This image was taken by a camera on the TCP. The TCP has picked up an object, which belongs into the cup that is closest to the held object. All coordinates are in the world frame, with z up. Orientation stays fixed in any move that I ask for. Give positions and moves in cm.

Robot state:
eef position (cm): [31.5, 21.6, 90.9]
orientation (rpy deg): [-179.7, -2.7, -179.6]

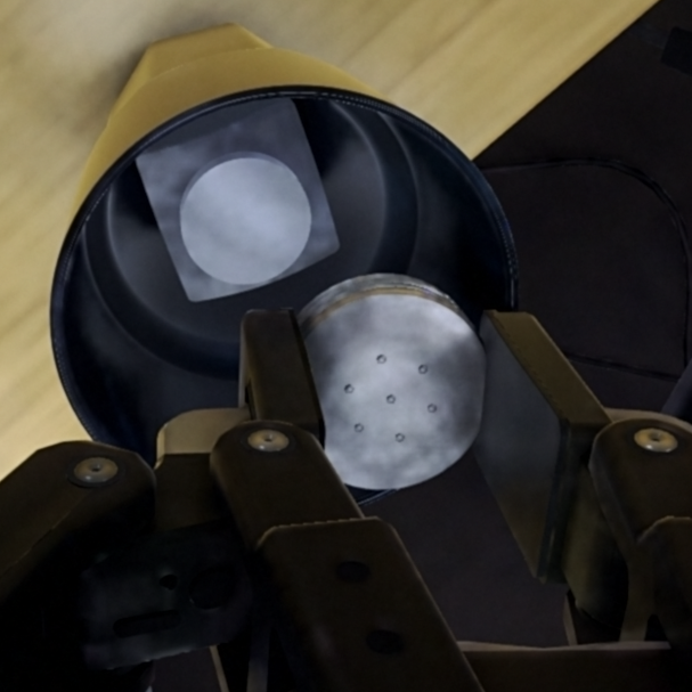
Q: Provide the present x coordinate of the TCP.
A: 31.5 cm
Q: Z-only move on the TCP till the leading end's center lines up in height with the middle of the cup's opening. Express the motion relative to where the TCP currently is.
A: [0.0, 0.0, -1.9]
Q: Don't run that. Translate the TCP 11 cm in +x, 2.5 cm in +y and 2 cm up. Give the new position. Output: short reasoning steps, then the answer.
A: Now at [31.5, 21.6, 90.9]
Move by [11.0, 2.5, 2.0]
x: 31.5 + 11.0 = 42.5
y: 21.6 + 2.5 = 24.1
z: 90.9 + 2.0 = 92.9
Answer: [42.5, 24.1, 92.9]
